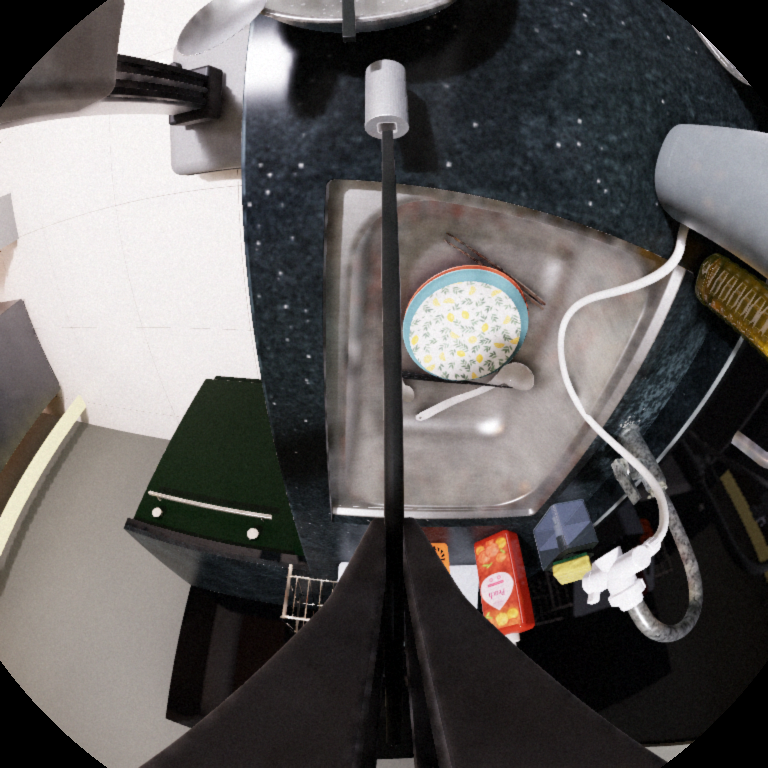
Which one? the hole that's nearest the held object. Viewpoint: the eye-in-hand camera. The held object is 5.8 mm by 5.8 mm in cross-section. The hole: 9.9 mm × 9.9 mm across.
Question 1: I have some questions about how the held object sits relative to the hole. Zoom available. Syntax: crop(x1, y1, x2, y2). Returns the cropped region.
crop(320, 50, 440, 170)
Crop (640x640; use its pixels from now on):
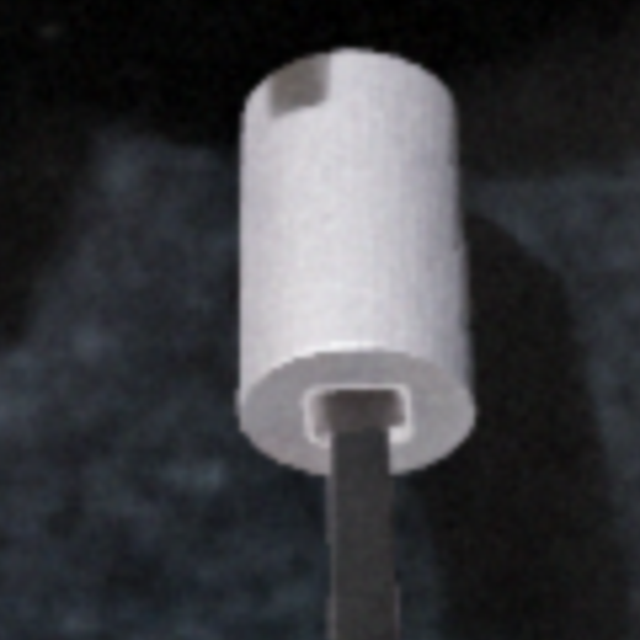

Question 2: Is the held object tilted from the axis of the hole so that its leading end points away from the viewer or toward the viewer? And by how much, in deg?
away, 30 deg

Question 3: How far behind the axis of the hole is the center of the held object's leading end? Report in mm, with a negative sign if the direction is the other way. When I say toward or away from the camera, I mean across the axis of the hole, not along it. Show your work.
Leading end at (360, 451), hole at (357, 415)
Gap along the axis ≈ 12.4 mm
Pushed straight in, it lands at (358, 364)
Its miss has a component of 50.9 px toward the viewer
Scale that way ≈ 5.38 px/mm
Offset = 50.9 / 5.38 = 9.5 mm
Answer: -9.5

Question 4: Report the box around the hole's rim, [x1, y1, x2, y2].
[307, 387, 406, 442]

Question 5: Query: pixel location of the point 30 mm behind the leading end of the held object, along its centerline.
(364, 577)

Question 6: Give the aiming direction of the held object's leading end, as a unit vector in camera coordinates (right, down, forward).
[0.00, -0.92, 0.39]
